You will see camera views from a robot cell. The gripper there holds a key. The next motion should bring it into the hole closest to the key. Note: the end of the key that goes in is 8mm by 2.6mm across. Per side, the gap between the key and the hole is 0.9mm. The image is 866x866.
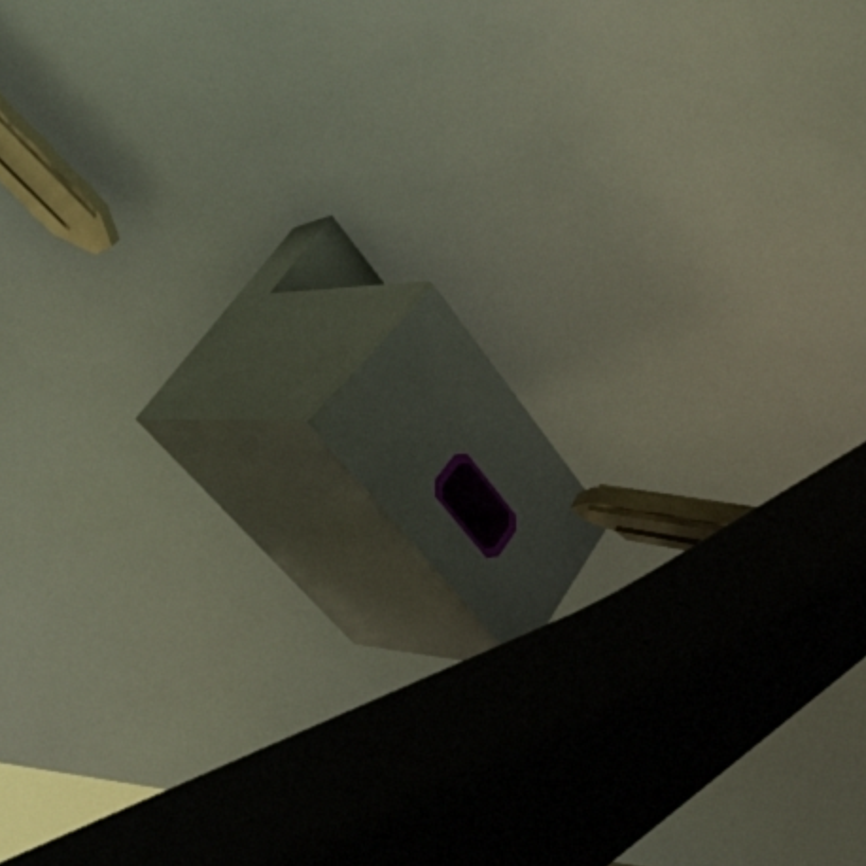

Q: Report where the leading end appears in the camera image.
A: [582, 507]

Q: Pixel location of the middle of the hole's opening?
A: [476, 506]

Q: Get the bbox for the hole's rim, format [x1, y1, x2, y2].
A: [442, 463, 509, 547]

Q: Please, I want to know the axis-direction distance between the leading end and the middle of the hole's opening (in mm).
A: 14.4 mm

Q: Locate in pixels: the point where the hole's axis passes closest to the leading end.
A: [580, 512]

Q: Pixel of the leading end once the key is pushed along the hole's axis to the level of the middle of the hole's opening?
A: [478, 501]

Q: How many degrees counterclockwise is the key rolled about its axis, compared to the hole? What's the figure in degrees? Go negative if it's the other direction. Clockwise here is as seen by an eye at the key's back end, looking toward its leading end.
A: 13

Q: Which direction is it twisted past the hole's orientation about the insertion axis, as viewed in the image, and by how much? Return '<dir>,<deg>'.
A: counterclockwise,13

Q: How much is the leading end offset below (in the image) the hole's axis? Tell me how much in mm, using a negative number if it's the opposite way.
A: -0.4

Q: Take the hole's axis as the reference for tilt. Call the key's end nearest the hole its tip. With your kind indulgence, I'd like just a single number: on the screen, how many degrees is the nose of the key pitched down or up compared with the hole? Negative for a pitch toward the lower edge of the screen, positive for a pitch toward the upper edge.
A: +4°

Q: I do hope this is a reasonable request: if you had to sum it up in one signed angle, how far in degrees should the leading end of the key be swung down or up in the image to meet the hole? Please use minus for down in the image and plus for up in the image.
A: -4°
